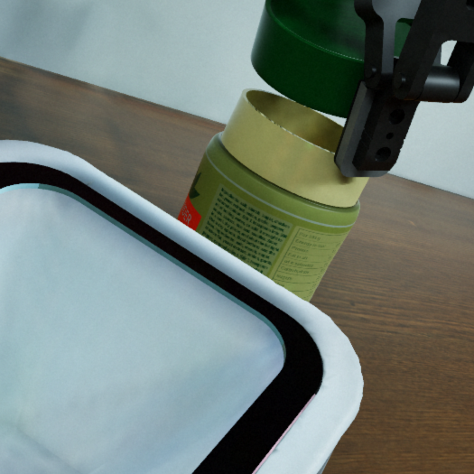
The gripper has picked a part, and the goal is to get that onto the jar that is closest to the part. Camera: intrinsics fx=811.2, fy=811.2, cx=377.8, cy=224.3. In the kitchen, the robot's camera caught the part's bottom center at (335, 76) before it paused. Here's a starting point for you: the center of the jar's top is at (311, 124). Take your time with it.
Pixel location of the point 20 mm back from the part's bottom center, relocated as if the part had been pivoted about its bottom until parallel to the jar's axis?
(358, 30)

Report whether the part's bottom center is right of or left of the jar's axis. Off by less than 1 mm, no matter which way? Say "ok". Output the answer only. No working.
ok

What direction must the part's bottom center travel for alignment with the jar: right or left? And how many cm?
Right, 0.03 cm

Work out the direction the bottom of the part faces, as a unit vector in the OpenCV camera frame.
[-0.29, 0.79, 0.54]

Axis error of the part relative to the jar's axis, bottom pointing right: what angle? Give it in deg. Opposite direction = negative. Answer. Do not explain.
9

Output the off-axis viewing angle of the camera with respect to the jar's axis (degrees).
78°

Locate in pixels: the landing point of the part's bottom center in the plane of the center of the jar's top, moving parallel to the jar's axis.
(311, 124)

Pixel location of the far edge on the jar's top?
(318, 111)

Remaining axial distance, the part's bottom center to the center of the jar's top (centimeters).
2.21 cm

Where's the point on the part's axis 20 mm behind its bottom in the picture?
(349, 30)

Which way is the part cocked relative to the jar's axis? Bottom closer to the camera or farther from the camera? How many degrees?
Farther, 16°

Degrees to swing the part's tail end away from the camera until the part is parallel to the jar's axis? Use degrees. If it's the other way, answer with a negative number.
16
